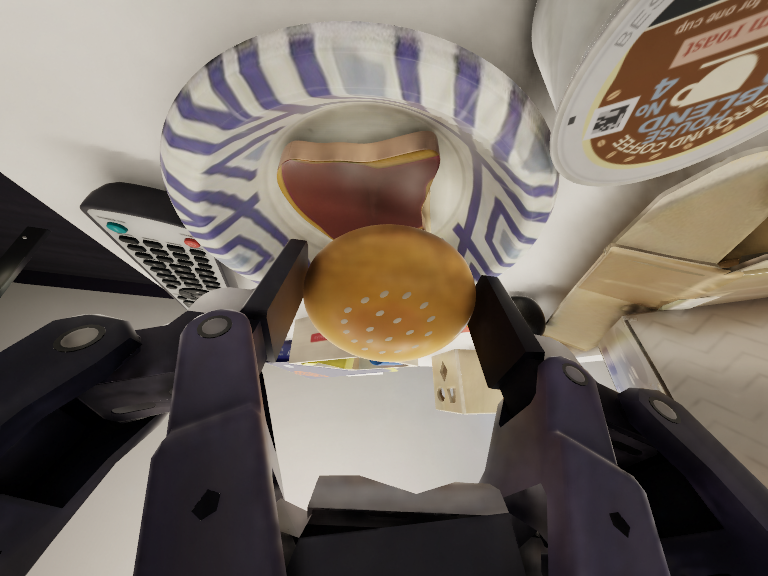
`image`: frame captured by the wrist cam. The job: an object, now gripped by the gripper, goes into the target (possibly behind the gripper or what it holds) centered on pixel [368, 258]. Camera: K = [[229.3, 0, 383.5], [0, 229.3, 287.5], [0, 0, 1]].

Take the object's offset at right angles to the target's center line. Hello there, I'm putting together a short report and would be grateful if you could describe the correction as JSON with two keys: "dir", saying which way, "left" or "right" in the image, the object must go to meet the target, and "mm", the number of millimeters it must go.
{"dir": "left", "mm": 9.3}
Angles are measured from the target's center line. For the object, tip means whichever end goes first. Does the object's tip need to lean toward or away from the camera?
It needs to lean toward the camera.
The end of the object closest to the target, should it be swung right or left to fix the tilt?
It should be swung left.
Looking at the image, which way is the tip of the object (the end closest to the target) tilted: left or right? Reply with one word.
right
